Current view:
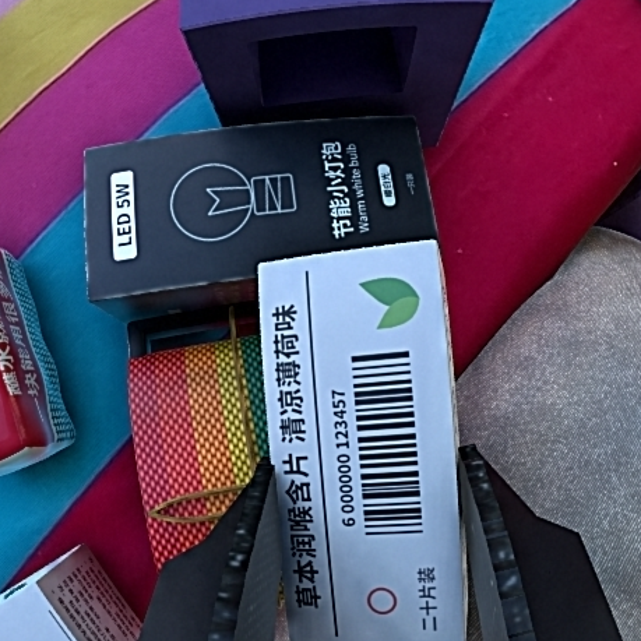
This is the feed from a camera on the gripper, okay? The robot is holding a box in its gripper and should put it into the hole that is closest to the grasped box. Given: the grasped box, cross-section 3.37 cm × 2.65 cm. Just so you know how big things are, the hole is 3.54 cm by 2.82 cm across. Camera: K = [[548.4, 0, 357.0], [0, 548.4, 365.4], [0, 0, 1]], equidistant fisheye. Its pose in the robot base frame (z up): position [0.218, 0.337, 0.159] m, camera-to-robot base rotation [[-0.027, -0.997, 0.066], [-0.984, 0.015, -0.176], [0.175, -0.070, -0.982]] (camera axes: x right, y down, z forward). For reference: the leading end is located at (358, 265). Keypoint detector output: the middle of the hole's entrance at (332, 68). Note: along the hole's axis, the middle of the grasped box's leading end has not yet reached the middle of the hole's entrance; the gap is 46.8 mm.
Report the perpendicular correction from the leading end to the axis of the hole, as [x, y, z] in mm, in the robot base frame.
[0.1, -0.5, 0.6]
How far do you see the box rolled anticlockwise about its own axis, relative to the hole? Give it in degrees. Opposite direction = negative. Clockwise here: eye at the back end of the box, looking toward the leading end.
14
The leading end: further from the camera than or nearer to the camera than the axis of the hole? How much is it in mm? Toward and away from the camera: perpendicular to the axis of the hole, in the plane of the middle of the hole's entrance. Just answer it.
Further, 1 mm
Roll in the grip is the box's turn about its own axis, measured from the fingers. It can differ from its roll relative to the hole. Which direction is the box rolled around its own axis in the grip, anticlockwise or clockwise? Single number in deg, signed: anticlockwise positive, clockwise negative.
9
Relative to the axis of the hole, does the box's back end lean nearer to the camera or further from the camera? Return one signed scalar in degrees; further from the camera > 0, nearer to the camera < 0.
-1
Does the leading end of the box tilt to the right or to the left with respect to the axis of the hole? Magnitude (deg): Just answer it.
Right, 3°
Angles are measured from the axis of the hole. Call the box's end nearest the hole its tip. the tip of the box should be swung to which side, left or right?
left
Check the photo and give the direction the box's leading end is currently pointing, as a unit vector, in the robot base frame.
[1.00, 0.05, -0.01]
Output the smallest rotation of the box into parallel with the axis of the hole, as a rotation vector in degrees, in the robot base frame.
[0, 0, 3]
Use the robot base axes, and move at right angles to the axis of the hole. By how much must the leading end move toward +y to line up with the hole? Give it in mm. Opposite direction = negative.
-1
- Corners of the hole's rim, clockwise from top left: (245, 42), (418, 25), (404, 92), (262, 108)
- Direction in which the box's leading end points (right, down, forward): [-0.08, -0.99, 0.06]
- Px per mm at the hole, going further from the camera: 2.4
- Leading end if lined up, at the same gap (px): (361, 264)
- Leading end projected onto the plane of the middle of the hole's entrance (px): (330, 69)
